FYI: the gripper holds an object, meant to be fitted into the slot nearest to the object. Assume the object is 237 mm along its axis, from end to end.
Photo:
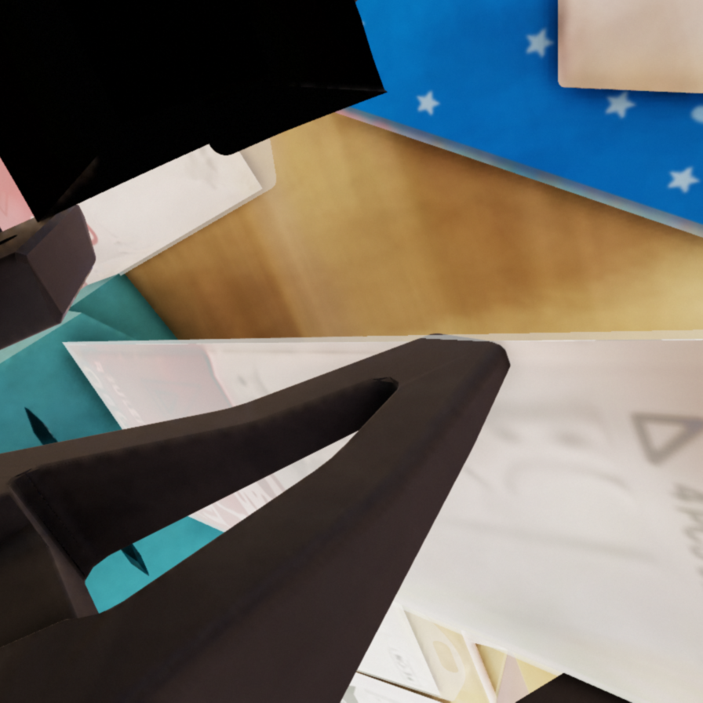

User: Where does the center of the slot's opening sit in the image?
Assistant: (89, 496)

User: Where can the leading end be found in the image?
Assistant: (123, 431)

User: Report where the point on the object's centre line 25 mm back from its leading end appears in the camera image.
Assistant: (151, 438)

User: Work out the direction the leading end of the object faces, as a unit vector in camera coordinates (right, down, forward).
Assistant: [-0.62, 0.06, 0.78]

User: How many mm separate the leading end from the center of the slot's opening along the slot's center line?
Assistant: 1.4 mm

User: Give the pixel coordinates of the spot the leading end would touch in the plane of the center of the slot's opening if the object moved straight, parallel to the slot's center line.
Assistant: (122, 431)

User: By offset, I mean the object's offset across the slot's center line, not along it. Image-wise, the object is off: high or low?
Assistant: High

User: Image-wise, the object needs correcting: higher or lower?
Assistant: Lower

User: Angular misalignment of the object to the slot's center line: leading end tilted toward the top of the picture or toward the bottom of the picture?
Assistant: down

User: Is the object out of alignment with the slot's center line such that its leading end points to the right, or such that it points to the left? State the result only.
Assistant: left

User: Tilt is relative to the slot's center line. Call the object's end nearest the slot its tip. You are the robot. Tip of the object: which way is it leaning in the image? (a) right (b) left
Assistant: b
